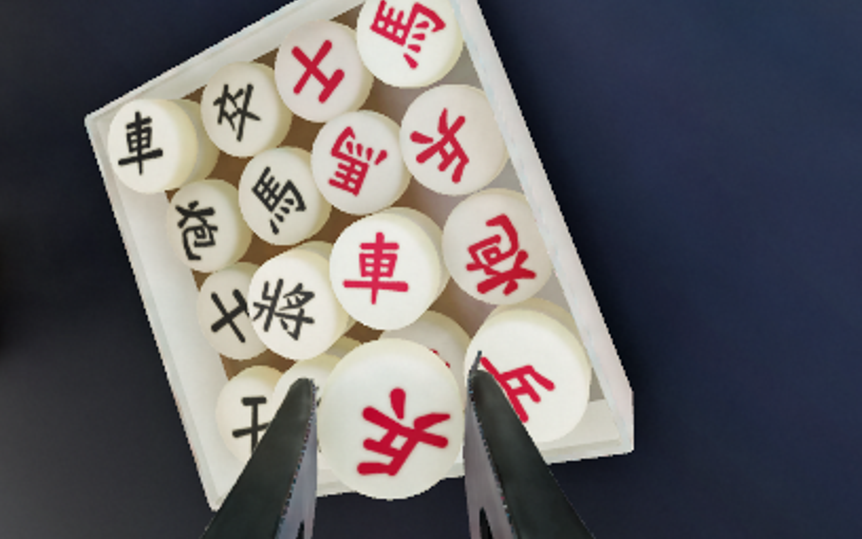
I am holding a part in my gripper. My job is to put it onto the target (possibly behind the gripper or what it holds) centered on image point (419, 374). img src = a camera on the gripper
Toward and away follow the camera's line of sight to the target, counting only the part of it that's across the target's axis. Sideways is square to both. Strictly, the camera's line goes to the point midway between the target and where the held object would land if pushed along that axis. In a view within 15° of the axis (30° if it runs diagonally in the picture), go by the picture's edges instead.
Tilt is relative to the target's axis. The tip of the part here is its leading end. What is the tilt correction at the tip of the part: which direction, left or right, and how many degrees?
Right, 18°
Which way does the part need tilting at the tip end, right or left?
Right
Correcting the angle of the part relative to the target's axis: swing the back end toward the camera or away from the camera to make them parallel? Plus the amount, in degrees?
Away, 14°
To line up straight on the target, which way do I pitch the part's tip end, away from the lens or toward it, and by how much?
Toward the lens, 14°
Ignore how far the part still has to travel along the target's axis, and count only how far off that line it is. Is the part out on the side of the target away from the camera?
No
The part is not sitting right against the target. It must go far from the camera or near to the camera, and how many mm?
Far from the camera, by 11.1 mm.
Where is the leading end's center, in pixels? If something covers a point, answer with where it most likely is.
[391, 402]
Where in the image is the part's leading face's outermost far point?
[355, 460]
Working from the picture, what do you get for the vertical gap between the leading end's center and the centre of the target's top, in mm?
29.4 mm
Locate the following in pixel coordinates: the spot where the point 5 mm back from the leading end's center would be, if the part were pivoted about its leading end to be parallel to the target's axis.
[380, 417]
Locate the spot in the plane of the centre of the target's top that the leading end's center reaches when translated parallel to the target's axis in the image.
[438, 338]
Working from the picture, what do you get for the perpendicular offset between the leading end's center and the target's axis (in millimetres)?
11.2 mm
